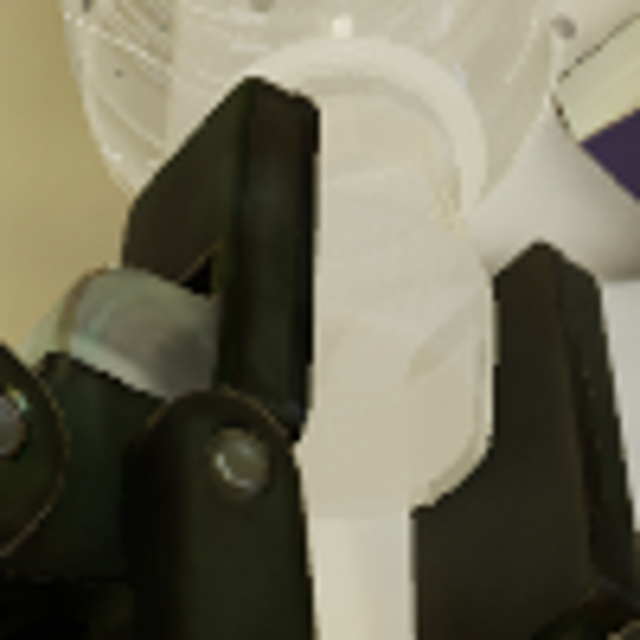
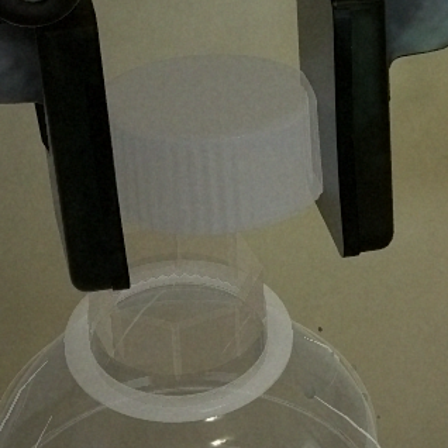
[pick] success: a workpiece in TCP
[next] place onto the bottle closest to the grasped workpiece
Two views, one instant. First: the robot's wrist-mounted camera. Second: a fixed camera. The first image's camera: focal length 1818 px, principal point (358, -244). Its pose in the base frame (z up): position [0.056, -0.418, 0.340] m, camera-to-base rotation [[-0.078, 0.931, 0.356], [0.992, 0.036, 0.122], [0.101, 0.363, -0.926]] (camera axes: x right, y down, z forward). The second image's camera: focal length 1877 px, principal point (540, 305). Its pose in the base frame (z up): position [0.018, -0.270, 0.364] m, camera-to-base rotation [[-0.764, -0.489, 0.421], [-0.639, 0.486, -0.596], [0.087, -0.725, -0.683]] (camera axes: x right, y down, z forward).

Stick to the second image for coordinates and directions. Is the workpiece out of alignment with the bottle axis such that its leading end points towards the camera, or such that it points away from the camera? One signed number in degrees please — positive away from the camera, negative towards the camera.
-15

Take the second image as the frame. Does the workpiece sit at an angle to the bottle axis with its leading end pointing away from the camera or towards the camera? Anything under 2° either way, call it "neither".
towards

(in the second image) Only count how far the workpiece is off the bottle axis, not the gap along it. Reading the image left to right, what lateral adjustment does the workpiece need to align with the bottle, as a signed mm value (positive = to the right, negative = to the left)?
-6 mm

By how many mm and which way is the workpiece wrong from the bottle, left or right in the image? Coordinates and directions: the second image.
6 mm right

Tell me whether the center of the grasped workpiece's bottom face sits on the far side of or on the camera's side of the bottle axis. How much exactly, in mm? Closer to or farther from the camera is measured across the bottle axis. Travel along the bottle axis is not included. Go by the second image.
2 mm to the camera's side

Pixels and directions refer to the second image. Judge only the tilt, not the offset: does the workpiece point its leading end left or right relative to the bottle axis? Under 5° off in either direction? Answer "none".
none

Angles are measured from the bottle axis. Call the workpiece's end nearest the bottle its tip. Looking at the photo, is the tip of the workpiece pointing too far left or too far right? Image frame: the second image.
It's pointing too far right.
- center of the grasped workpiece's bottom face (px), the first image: (336, 301)
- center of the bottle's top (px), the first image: (351, 240)
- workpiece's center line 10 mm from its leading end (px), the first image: (329, 391)
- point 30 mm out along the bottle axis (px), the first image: (384, 452)
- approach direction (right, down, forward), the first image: [-0.10, -0.36, 0.93]
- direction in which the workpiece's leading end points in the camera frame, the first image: [0.06, -0.54, 0.84]
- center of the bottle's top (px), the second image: (175, 269)
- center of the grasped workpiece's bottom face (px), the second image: (214, 186)
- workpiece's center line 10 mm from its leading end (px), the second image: (208, 116)
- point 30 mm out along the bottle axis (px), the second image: (164, 95)
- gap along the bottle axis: 16 mm
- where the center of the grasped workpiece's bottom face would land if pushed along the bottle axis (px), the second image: (218, 275)
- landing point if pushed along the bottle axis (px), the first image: (322, 199)
